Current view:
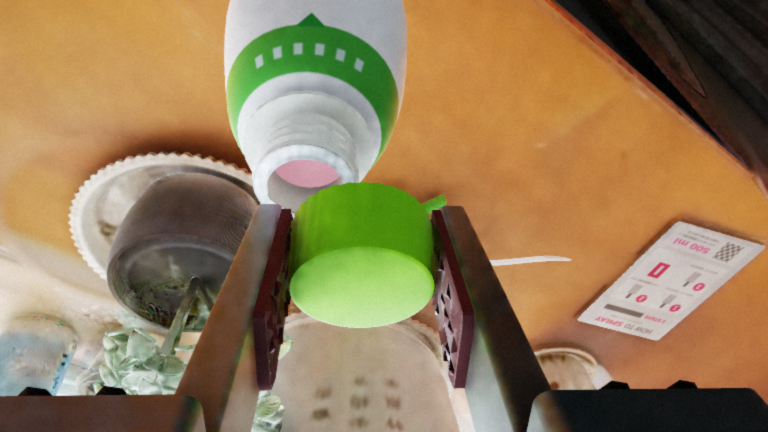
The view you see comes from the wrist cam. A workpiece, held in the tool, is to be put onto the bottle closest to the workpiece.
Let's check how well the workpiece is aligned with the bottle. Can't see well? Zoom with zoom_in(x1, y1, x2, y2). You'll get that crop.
zoom_in(120, 22, 530, 432)
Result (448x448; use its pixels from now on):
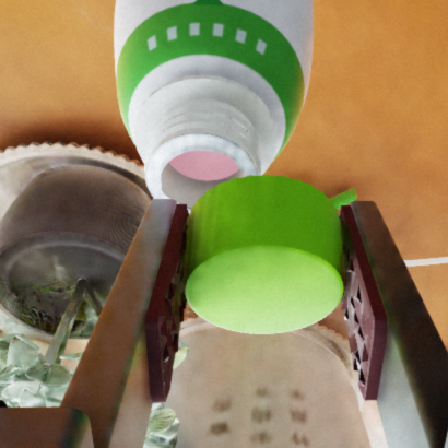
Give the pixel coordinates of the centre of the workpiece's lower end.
(263, 228)
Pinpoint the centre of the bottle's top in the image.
(202, 180)
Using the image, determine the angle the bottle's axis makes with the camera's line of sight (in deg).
39.3 deg
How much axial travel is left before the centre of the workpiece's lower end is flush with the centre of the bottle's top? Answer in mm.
15.7 mm
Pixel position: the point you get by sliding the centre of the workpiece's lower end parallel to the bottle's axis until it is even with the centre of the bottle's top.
(263, 180)
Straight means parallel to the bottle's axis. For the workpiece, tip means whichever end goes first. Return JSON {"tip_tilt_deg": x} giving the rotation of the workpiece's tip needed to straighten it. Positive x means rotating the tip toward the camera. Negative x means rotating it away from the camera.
{"tip_tilt_deg": -6.5}
